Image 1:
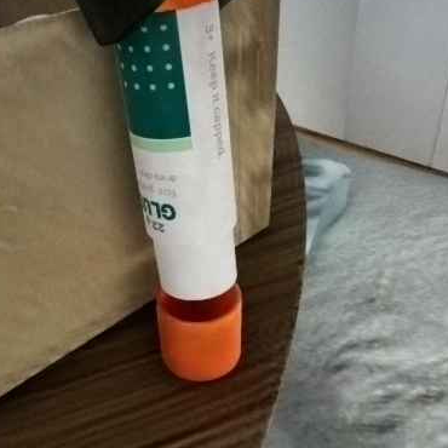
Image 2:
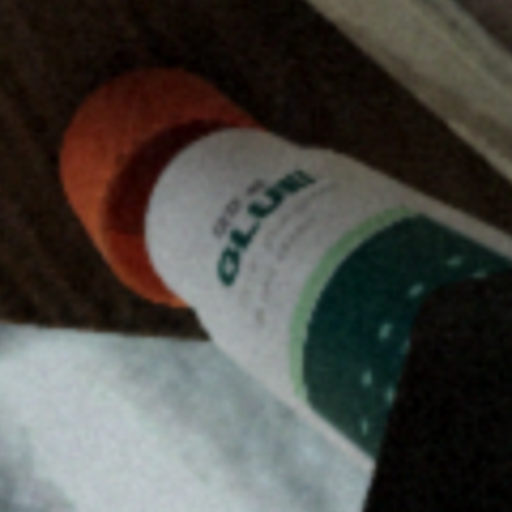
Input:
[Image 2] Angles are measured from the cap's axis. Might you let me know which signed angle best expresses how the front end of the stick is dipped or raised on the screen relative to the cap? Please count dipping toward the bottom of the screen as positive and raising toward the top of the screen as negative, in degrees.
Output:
+4°

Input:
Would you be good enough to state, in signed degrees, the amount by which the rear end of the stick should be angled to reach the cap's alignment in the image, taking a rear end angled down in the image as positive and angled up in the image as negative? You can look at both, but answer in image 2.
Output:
+4°

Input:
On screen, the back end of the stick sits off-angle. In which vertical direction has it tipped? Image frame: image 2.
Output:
Up

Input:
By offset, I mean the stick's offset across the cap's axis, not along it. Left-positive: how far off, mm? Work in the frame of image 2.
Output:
-3.1 mm

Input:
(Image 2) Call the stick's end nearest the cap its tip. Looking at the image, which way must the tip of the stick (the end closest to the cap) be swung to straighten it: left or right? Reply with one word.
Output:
right

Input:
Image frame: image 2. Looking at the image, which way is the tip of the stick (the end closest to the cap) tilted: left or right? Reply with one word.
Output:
left

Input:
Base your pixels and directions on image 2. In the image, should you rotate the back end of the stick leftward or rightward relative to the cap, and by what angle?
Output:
Leftward, 5°
